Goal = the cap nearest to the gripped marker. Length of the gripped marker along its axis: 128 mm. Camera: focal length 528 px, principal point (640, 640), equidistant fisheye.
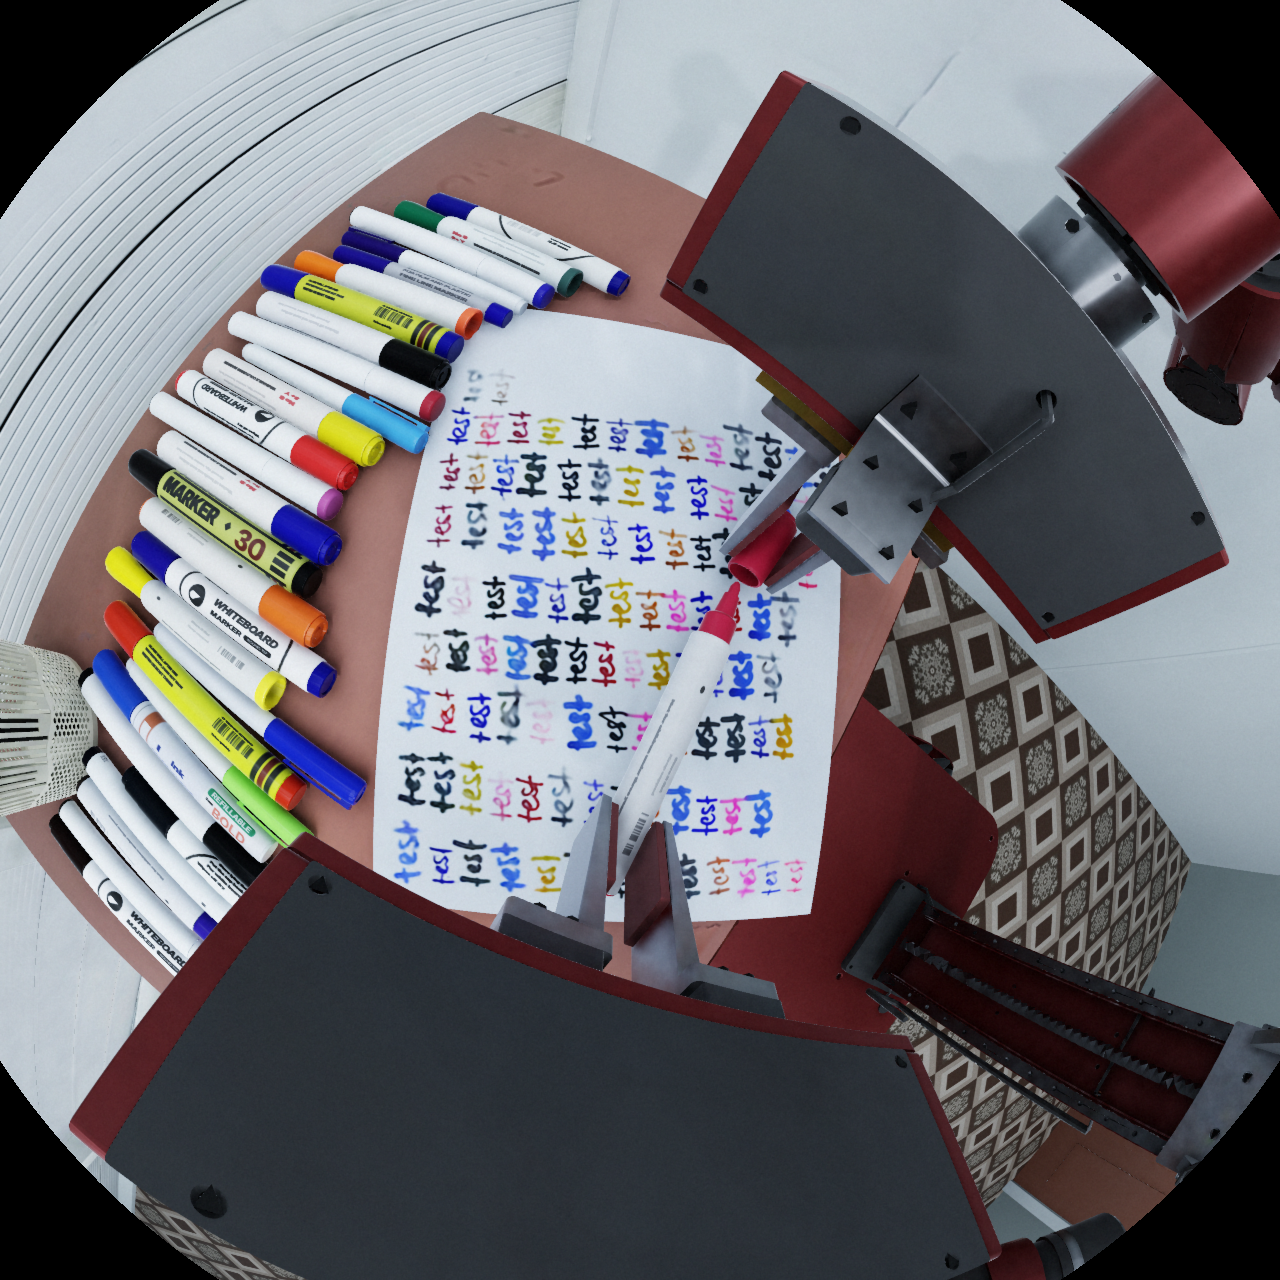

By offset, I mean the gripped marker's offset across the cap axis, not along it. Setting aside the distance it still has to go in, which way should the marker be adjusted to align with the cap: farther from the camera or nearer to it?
Farther
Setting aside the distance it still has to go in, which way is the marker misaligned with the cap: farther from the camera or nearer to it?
Nearer
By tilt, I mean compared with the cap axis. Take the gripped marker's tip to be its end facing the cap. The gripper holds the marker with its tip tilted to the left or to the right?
The tip is tilted to the left.
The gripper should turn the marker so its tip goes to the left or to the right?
So the tip goes to the right.
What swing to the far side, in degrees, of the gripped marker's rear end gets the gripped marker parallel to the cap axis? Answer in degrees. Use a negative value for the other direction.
1
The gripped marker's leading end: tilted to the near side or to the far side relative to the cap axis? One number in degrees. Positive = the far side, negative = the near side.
1
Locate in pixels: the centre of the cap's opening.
(743, 575)
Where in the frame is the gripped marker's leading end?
(738, 581)
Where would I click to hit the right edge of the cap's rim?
(758, 585)
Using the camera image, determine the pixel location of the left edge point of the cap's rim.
(729, 565)
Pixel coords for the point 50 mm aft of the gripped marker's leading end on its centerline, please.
(686, 696)
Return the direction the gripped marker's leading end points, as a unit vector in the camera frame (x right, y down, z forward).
[0.43, -0.88, 0.22]
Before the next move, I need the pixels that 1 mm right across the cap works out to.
2.5
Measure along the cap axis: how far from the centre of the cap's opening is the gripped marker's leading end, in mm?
6 mm
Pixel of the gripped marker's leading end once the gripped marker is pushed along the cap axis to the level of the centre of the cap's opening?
(745, 570)
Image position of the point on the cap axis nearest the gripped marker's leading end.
(736, 585)
